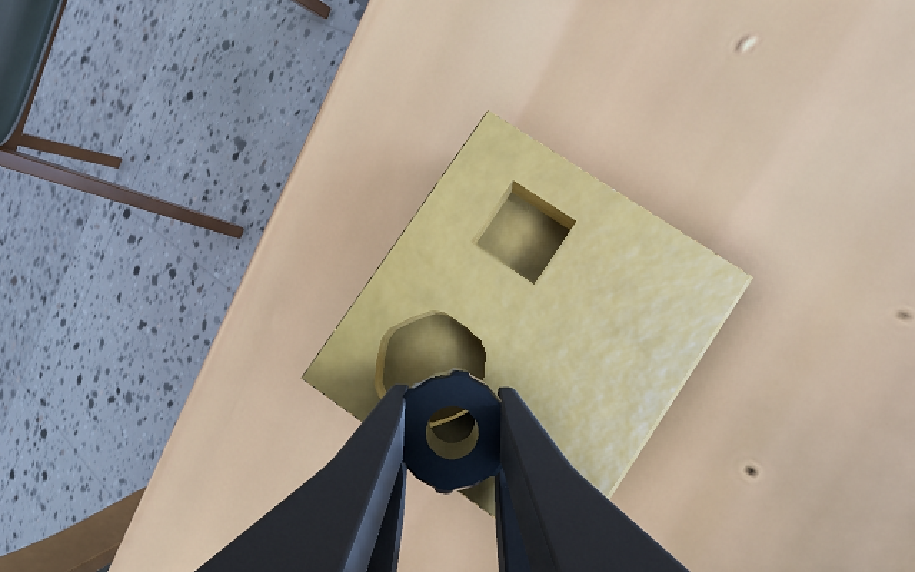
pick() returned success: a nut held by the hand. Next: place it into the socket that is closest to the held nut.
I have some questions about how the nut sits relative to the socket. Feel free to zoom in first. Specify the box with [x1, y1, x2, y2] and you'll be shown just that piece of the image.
[310, 200, 680, 570]
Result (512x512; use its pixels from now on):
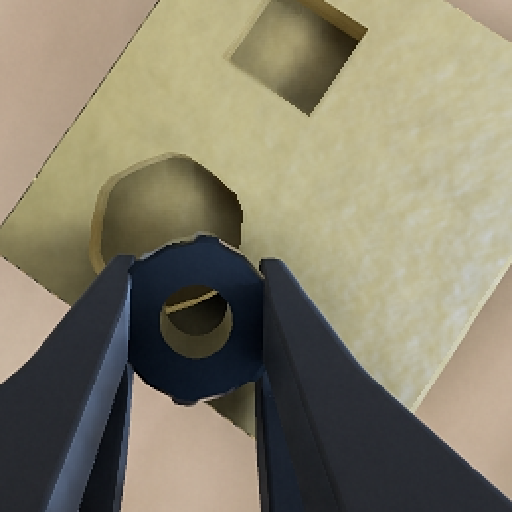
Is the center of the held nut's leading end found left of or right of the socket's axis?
right
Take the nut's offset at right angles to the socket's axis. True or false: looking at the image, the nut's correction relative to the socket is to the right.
False
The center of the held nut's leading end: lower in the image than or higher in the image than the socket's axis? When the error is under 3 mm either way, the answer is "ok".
lower
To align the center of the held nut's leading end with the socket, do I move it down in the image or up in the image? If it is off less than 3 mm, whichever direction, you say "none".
up
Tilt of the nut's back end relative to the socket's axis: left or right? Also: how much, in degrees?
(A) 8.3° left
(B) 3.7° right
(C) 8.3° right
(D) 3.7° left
B
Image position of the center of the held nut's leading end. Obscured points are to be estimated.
(196, 303)
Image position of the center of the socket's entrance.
(165, 232)
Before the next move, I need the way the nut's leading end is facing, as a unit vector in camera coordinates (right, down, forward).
[-0.01, 0.08, 1.00]
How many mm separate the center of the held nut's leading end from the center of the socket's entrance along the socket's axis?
Can't tell exactly from nearly end-on: about 0 to 13 mm. A side view would help.
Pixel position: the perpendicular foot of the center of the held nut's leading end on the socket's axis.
(164, 233)
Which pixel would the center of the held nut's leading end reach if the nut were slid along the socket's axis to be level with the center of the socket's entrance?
(197, 302)
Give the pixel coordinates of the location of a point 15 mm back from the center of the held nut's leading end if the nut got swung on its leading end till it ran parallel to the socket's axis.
(188, 316)
